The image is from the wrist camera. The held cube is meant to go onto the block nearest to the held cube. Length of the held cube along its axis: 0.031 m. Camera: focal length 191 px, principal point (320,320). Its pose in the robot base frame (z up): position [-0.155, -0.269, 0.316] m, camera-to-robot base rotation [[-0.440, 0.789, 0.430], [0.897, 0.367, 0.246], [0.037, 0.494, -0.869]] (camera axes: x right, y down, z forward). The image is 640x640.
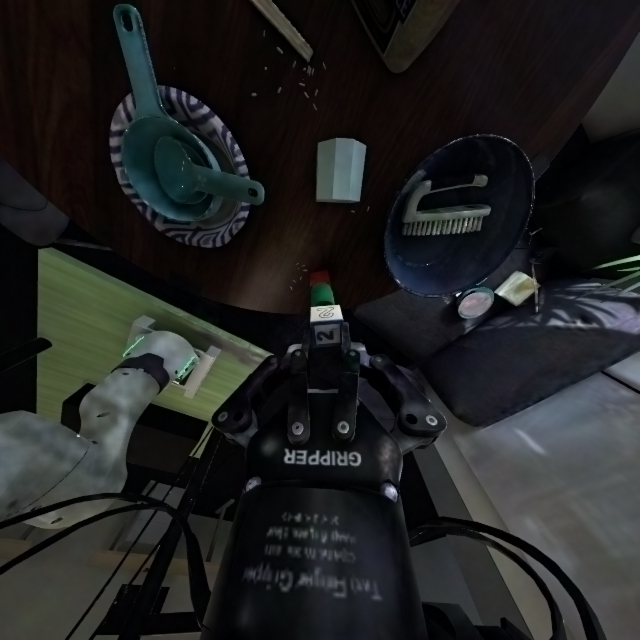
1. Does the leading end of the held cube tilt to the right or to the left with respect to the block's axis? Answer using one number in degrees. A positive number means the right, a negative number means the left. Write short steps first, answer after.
Leading end at (326,318)
30 mm back along its center line: (327,333)
If it were straight, that would be at (328,333)
The difference has a component of 0.6 px to the left
At about 1.05 px/mm, that's 0.6 / 1.05 = 0.6 mm
Its tail end leans asin(0.6 / 30) = 1° that way, so its leading end points to the right
Answer: 1
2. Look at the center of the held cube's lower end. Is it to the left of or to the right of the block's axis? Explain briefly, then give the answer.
Leading end at (326,318), block at (323,311)
Gap along the axis ≈ 12.2 mm
Pushed straight on, it lands at (325,312)
Its miss has a component of 1.5 px to the right
Scale that way ≈ 0.87 px/mm
Offset = 1.5 / 0.87 = 1.7 mm
Answer: right
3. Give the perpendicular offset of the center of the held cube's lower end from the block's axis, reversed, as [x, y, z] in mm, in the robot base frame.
[-0.3, -2.3, 0.0]
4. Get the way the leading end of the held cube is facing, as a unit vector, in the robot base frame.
[-0.03, 0.00, -1.00]
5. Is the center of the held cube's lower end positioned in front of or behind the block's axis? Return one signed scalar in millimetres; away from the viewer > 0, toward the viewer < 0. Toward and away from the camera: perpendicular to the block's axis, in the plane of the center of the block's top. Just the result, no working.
1.6
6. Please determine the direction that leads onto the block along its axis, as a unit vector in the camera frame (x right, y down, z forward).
[-0.04, -0.49, 0.87]
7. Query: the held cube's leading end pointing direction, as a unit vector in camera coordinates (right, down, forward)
[-0.02, -0.51, 0.86]
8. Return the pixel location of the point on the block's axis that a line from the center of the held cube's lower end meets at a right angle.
(324,317)
